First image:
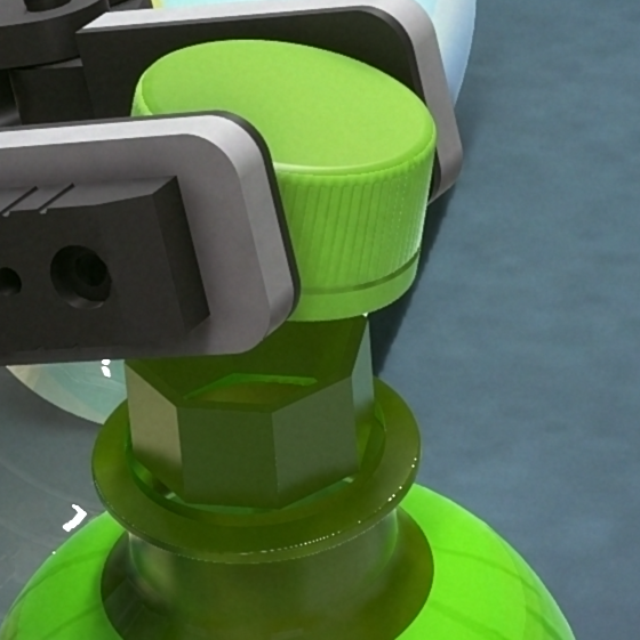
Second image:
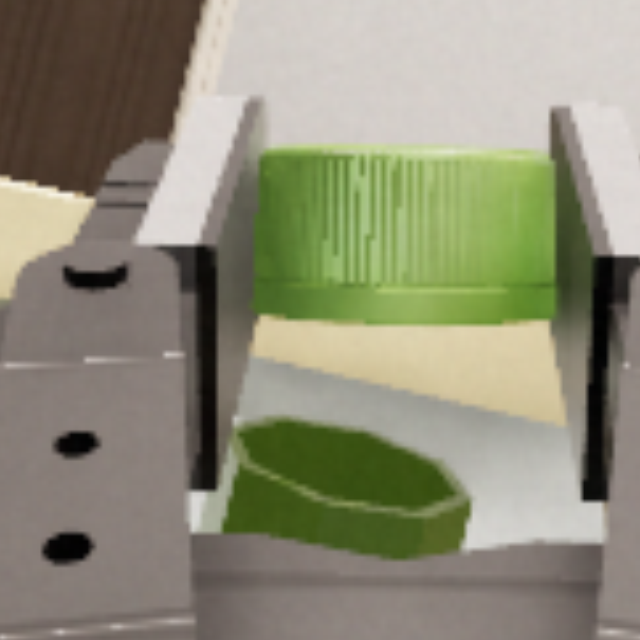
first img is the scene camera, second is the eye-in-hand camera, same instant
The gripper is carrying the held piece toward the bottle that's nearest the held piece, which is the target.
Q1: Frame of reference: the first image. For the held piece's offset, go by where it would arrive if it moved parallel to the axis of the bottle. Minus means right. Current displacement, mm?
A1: -3 mm
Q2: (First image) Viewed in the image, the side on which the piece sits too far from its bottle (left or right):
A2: Right
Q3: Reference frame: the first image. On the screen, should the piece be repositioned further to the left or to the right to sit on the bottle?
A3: It should be repositioned further to the left.
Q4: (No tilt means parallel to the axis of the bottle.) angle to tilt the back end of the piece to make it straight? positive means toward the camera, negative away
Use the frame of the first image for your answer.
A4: +7°
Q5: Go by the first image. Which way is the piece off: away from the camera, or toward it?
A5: toward
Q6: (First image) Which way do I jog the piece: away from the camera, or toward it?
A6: away
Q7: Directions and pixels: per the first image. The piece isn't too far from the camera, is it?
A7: No, it isn't.
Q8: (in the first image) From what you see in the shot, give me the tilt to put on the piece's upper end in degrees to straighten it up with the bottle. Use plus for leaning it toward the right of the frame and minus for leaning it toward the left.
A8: -13°
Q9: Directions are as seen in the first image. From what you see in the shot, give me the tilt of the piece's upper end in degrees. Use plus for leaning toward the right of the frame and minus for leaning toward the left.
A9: 13°
